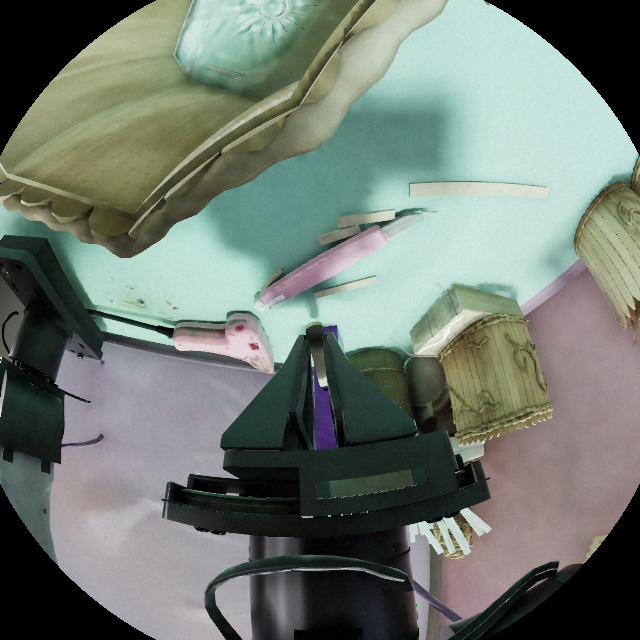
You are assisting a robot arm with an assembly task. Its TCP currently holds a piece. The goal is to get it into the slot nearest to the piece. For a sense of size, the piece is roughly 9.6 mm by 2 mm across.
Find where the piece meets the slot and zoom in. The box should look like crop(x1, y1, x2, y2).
crop(280, 330, 380, 430)
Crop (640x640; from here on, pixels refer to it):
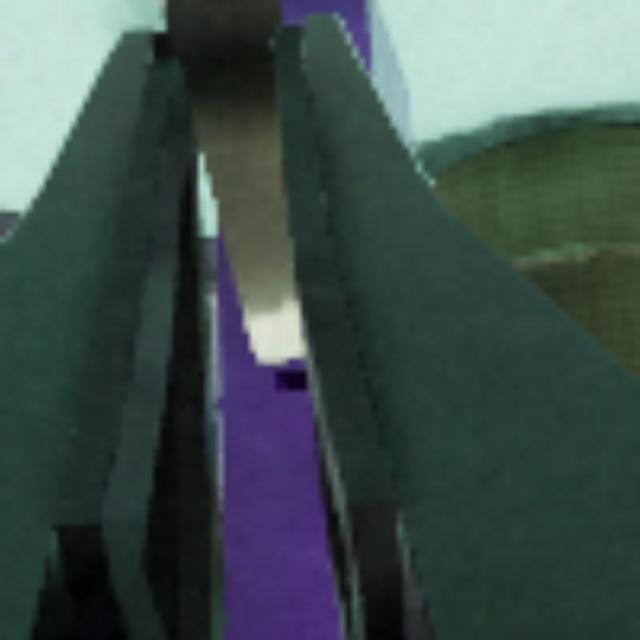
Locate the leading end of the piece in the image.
x=289, y=351
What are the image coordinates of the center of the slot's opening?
x=310, y=378
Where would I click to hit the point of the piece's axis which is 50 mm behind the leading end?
x=265, y=233
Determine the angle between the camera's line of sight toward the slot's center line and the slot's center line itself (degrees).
19°
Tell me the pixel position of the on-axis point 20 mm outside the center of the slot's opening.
x=282, y=341
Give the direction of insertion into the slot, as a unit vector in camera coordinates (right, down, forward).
[0.23, 0.51, 0.83]
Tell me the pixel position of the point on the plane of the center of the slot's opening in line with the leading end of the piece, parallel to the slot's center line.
x=309, y=377
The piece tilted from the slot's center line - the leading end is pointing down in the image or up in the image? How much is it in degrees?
Up, 1°
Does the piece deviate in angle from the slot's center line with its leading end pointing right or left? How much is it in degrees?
Left, 9°
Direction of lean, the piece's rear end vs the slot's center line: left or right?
Right
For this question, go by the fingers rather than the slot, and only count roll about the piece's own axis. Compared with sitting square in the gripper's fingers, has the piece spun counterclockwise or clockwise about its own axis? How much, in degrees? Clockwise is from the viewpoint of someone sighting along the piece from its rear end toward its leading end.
Counterclockwise, 10°
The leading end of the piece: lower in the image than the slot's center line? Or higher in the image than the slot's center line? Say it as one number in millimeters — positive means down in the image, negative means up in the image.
-0.1
